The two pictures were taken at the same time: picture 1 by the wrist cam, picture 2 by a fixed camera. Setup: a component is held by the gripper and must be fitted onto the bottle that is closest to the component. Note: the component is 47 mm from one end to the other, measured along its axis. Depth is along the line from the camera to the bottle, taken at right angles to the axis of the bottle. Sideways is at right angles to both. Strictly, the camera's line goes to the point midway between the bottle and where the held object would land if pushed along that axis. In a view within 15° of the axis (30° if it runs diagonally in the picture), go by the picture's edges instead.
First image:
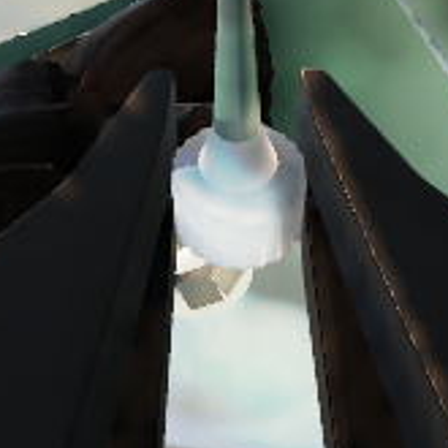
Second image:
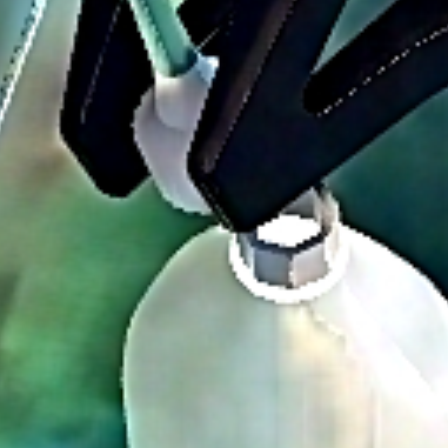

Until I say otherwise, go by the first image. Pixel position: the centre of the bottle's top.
(182, 243)
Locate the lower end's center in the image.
(239, 217)
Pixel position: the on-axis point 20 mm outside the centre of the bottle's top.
(129, 156)
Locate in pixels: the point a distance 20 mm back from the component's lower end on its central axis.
(236, 116)
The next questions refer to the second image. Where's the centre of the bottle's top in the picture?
(286, 212)
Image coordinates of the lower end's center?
(221, 162)
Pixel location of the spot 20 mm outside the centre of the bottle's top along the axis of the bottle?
(278, 115)
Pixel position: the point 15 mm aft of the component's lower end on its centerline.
(184, 80)
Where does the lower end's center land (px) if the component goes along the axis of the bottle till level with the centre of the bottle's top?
(224, 183)
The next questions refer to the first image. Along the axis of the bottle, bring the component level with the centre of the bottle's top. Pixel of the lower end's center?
(248, 234)
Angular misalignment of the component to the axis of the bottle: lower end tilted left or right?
left
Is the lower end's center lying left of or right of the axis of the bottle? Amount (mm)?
right, 8 mm
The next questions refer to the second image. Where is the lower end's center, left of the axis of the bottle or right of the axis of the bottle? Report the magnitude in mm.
left, 7 mm
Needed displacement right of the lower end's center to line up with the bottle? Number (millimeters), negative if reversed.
+7
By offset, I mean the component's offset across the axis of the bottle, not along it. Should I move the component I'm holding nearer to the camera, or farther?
I should move it nearer.
